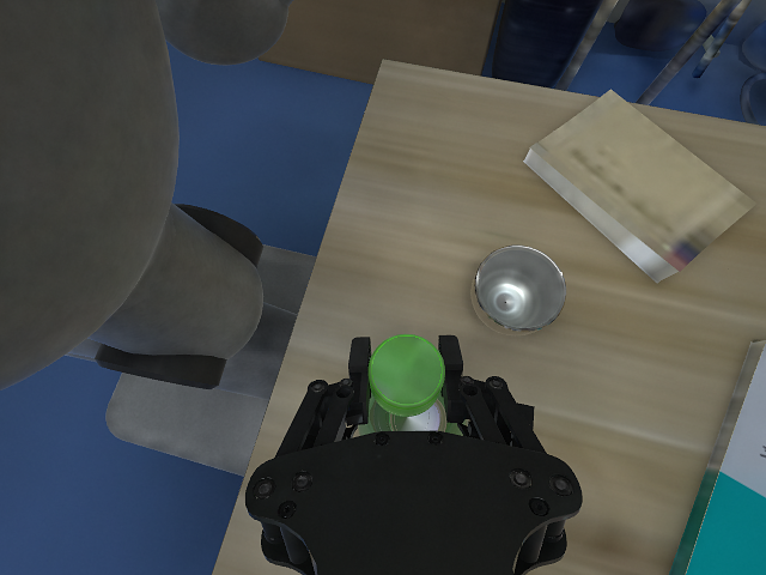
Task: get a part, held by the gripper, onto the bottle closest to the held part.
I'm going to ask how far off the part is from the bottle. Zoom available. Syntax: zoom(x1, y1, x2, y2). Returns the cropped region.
zoom(310, 290, 540, 520)
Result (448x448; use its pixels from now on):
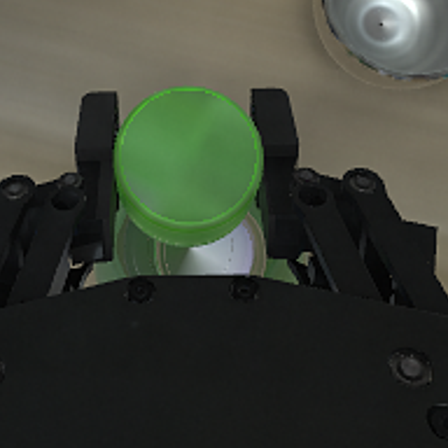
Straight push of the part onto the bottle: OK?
No. Swing the part's tail end 9 degrees toward the bottom of the picture, pivoting on its leading end. Move the part 0.0060 m to the right and 0.0159 m toward the bottom of the picture. Then push it straight on.
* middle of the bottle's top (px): [212, 252]
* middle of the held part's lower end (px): [186, 175]
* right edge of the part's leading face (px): [257, 174]
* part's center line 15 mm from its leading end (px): [186, 156]
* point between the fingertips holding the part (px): [185, 131]
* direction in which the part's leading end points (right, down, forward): [0.05, 0.45, 0.89]
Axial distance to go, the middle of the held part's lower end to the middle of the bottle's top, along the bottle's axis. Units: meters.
Can't tell exactly from nearly end-on: about 0.0120 to 0.0320 m. A look from the side would settle it.
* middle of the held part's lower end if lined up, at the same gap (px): [216, 253]
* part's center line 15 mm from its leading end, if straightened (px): [187, 168]
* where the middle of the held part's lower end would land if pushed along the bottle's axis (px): [185, 181]
